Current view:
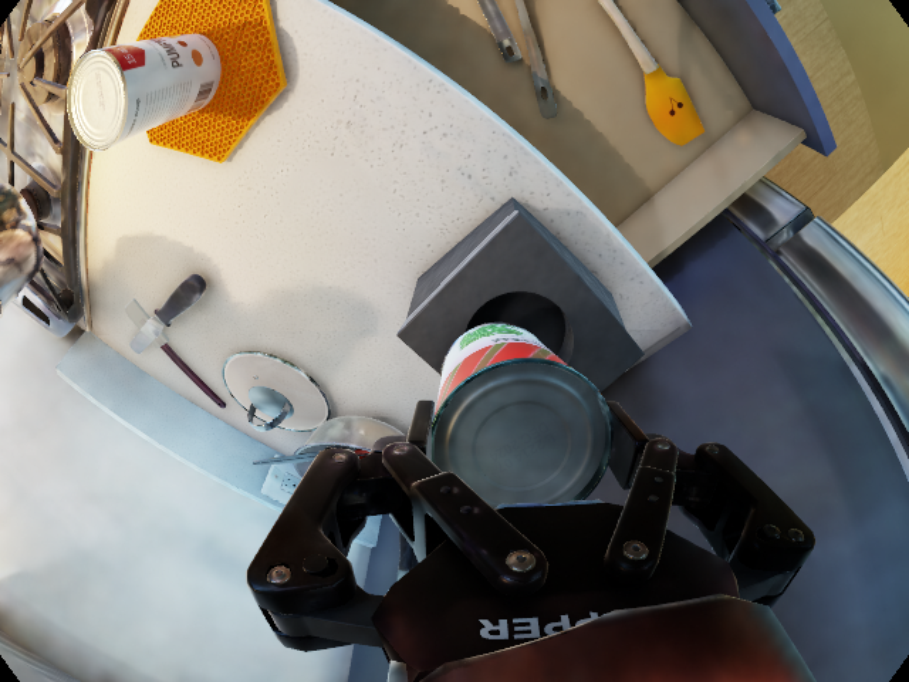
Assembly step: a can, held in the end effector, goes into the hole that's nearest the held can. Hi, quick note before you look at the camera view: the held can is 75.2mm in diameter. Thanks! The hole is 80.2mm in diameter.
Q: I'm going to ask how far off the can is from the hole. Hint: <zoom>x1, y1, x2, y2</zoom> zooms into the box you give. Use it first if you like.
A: <zoom>290, 200, 690, 600</zoom>
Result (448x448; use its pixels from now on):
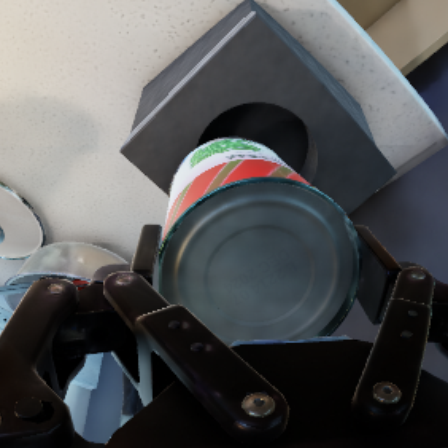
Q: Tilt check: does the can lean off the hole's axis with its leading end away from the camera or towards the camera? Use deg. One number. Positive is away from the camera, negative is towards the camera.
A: 10
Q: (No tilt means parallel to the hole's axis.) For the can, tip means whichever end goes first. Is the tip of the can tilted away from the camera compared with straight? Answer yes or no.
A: yes
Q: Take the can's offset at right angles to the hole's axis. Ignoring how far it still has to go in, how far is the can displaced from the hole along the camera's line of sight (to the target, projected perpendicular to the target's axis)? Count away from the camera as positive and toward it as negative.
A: +10 mm
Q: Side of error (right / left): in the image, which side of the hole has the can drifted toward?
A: Left
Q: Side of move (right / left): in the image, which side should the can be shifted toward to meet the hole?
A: Right
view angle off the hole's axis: 22°
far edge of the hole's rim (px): (263, 217)
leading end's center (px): (231, 199)
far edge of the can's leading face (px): (240, 256)
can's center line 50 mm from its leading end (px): (241, 226)
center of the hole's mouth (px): (256, 163)
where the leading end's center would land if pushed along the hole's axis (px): (230, 181)
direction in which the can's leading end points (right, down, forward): [0.01, -0.17, 0.99]
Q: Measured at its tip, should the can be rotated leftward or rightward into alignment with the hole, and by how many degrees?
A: Rightward, 5°
